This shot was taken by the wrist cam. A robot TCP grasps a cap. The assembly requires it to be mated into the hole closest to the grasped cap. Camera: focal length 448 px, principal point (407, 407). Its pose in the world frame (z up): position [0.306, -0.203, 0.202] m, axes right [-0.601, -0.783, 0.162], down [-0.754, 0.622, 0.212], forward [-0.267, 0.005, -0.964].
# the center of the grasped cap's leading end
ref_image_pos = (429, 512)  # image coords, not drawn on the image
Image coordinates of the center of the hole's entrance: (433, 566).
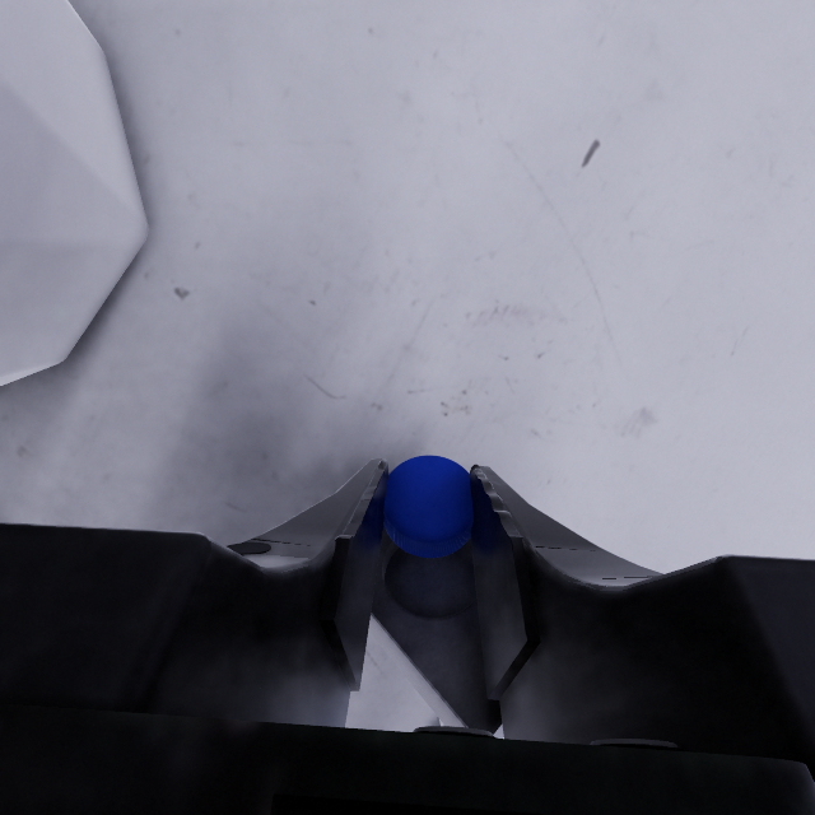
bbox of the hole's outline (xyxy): [382, 522, 485, 618]
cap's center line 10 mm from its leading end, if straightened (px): (427, 493)
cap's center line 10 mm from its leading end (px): (430, 497)
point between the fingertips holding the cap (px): (431, 457)
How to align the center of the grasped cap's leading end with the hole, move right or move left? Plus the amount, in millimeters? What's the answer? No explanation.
0.2 mm right
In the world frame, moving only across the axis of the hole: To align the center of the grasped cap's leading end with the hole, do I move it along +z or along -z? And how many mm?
11.3 mm +z
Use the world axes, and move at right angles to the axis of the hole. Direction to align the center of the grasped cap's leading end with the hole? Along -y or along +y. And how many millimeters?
5.0 mm +y
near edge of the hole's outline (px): (436, 618)
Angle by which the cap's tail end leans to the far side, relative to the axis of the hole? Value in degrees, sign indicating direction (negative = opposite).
-8
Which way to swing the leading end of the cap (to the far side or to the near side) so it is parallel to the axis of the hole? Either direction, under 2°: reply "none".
near side
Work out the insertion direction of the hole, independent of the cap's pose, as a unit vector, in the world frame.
[-0.78, 0.41, -0.47]
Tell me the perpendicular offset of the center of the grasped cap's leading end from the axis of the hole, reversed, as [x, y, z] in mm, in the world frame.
[-4.2, 5.0, 11.3]
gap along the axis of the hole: 11.0 mm
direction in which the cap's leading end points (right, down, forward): [0.00, 0.65, 0.76]
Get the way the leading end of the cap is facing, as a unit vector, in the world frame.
[-0.70, 0.41, -0.59]
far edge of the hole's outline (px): (430, 522)
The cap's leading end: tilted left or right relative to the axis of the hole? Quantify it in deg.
4° left
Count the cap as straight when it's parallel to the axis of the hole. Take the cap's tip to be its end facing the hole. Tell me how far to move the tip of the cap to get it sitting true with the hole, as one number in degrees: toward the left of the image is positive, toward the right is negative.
-4°
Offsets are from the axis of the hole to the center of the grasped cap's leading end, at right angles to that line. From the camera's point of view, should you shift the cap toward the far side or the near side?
The near side
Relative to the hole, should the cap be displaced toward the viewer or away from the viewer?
Toward the viewer
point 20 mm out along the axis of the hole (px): (430, 531)
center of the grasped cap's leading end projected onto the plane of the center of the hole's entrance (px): (430, 531)
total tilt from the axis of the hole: 9°
